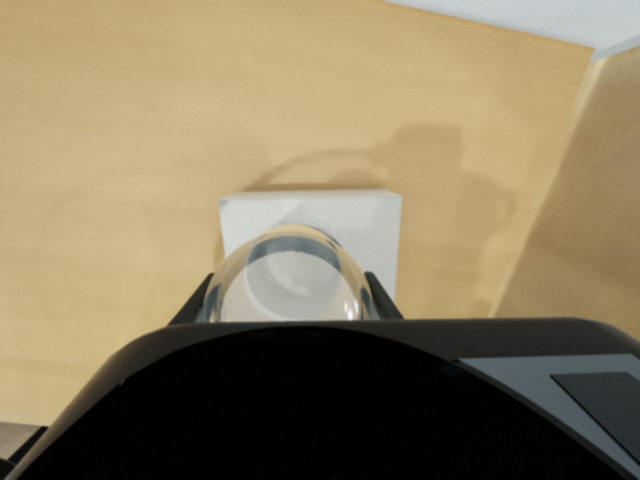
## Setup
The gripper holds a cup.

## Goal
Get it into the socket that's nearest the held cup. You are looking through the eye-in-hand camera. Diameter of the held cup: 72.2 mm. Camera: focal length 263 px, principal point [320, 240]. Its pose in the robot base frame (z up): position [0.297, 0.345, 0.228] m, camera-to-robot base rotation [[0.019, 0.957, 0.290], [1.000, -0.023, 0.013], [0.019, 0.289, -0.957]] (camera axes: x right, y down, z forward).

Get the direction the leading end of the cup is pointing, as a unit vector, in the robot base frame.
[0.23, -0.08, -0.97]
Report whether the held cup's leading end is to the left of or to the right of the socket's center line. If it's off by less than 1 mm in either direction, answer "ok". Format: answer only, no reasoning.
Left
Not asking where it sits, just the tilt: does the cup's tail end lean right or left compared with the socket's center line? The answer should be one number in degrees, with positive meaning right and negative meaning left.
2
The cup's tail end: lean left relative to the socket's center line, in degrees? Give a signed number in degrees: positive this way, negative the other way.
-2
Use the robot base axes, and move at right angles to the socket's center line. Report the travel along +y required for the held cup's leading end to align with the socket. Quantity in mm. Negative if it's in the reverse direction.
3
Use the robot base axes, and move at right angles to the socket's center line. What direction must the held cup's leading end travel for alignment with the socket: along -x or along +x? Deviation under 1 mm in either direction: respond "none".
+x
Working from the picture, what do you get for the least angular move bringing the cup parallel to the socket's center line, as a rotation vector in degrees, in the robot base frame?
[4, 13, 0]
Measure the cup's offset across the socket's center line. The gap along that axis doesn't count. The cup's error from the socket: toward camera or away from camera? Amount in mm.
Toward camera, 3 mm.
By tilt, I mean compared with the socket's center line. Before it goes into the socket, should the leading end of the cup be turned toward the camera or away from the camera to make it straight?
toward
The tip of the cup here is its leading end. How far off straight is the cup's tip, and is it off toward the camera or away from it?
14°, away from the camera
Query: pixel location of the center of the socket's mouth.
[298, 274]
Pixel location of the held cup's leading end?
[292, 275]
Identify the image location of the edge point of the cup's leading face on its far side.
[285, 325]
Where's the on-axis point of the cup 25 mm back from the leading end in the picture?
[292, 283]
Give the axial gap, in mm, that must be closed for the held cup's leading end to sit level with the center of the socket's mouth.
9 mm
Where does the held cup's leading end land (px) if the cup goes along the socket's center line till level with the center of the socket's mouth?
[293, 270]
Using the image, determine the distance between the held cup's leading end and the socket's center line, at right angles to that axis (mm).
5 mm
